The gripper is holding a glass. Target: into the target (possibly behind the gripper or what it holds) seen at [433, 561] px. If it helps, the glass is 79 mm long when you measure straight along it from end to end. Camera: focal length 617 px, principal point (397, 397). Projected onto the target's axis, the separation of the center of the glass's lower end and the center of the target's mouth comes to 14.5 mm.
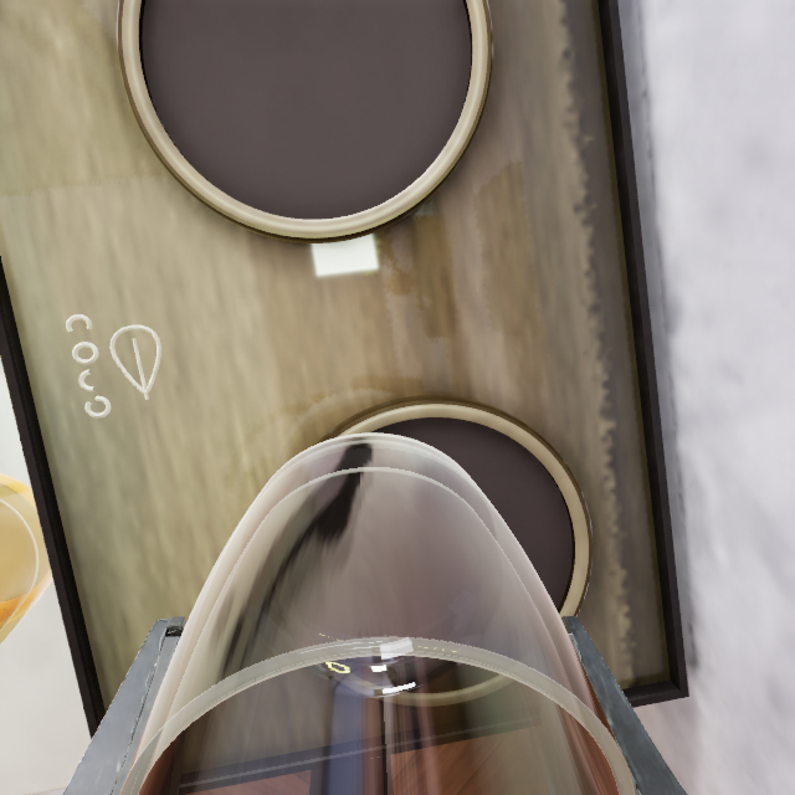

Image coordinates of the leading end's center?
(370, 543)
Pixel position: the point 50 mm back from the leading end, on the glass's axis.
(375, 694)
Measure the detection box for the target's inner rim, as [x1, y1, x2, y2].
[286, 415, 575, 696]
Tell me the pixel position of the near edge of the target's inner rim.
(407, 417)
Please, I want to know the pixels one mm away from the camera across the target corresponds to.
3.3
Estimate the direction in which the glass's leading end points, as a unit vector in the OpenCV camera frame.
[-0.06, -0.32, 0.95]
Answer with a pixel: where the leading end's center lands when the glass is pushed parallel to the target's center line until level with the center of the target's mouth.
(369, 523)
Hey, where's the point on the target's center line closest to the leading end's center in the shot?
(440, 584)
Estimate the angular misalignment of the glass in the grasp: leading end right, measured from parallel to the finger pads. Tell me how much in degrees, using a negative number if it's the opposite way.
1.5
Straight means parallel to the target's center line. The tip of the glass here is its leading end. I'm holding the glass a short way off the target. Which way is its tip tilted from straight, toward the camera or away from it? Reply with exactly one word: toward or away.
toward
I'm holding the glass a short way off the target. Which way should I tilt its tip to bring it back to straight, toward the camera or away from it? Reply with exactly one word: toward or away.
away
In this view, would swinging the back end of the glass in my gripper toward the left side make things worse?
Yes
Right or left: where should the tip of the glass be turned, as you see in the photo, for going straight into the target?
left
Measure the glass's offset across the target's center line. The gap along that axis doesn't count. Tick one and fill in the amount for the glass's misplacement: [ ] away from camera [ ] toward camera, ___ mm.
Toward camera, 14.5 mm
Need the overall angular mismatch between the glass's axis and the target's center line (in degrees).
10.0°
